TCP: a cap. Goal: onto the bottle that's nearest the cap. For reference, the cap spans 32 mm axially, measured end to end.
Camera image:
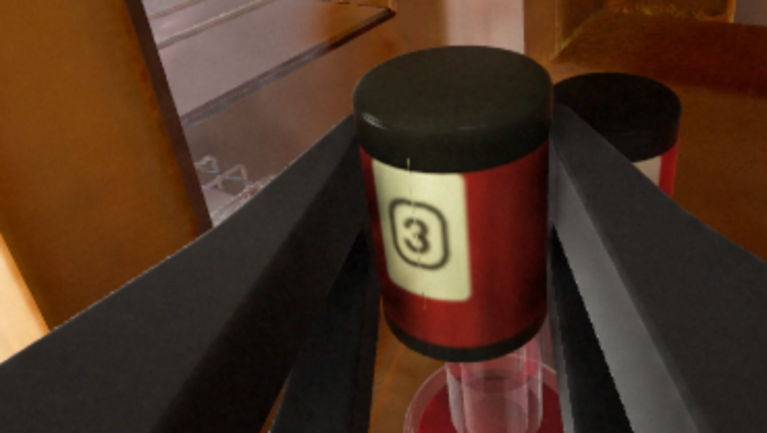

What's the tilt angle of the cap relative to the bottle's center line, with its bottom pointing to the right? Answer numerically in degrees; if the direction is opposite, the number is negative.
-1

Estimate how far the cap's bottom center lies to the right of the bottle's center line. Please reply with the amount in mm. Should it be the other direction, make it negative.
-3.2

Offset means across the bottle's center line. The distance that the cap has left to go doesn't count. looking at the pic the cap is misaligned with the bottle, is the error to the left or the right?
to the left

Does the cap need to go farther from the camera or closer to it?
Closer to the camera, by 1.5 mm.

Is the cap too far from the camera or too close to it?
Too far from the camera, by 1.5 mm.

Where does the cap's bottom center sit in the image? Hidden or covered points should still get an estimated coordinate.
(464, 300)

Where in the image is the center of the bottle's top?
(492, 354)

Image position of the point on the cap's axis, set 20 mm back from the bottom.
(456, 171)

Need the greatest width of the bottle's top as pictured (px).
97

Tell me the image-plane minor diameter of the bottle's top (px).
73

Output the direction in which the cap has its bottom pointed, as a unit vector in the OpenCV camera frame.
[0.09, 0.87, 0.49]

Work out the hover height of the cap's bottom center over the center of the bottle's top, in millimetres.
8.7

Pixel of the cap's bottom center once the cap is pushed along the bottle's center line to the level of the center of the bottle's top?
(468, 347)

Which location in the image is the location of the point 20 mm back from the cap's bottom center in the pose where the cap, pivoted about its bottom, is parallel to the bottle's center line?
(454, 172)
